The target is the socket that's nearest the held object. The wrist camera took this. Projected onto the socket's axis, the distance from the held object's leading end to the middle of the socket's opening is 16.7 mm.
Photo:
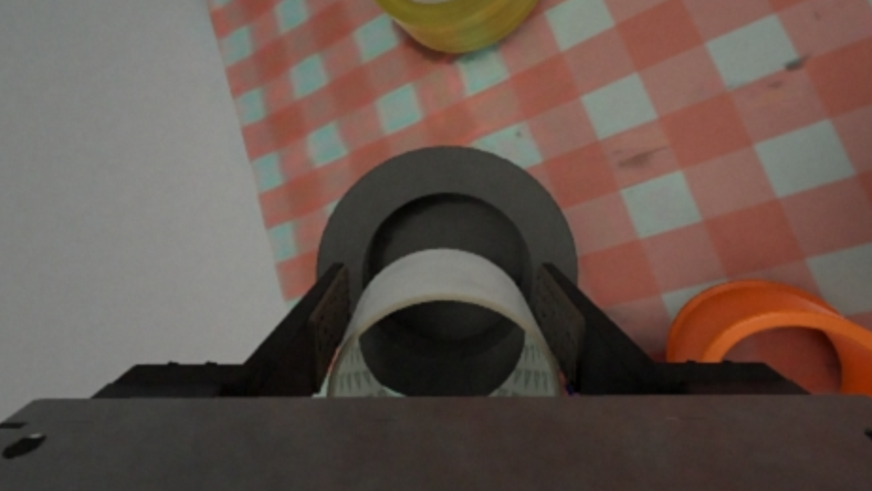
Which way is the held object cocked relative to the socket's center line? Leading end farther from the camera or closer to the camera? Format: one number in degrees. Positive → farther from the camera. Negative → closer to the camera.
-5
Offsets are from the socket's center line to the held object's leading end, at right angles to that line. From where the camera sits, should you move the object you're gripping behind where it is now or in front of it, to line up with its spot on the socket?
In front
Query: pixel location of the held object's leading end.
(442,334)
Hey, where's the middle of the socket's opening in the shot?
(447,277)
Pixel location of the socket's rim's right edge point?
(532,272)
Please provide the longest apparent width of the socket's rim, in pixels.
171
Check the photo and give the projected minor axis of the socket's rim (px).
166
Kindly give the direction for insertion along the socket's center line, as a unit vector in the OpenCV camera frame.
[-0.01, -0.08, 1.00]
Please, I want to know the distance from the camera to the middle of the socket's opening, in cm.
19.8 cm
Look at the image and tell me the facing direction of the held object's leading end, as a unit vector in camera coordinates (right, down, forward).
[-0.01, -0.17, 0.99]
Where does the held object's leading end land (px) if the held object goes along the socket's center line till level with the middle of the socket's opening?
(441,318)
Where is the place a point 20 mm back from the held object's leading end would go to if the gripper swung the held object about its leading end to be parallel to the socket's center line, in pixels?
(442,356)
